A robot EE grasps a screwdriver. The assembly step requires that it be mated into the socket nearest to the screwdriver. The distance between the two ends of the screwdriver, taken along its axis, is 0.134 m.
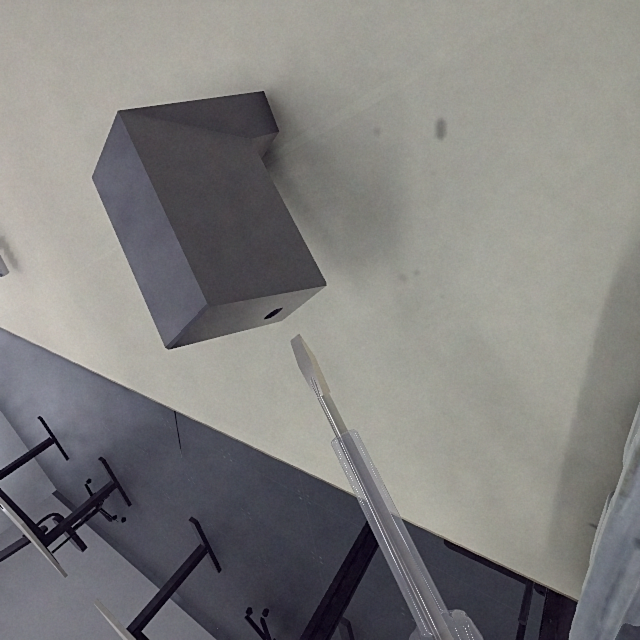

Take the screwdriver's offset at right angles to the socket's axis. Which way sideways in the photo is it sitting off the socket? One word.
right

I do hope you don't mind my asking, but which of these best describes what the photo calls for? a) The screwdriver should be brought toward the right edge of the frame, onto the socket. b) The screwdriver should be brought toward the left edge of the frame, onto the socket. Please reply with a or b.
b

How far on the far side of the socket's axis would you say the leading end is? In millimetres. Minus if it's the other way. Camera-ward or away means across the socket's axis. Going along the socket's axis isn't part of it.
1.7

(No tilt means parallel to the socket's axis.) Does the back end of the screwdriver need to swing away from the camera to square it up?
Yes

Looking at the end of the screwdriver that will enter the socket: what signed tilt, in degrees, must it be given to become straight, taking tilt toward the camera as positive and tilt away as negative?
4.8°

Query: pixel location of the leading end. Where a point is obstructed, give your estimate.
[294, 337]

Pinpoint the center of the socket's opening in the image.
[273, 313]

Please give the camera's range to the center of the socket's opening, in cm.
8.7 cm

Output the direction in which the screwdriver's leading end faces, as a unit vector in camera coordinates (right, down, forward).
[-0.44, -0.86, 0.26]

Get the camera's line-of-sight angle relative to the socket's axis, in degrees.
76.2

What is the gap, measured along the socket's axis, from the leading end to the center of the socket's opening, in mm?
6.5

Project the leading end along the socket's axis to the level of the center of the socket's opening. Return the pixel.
[281, 311]

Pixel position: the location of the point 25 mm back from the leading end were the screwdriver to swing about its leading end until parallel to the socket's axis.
[347, 444]
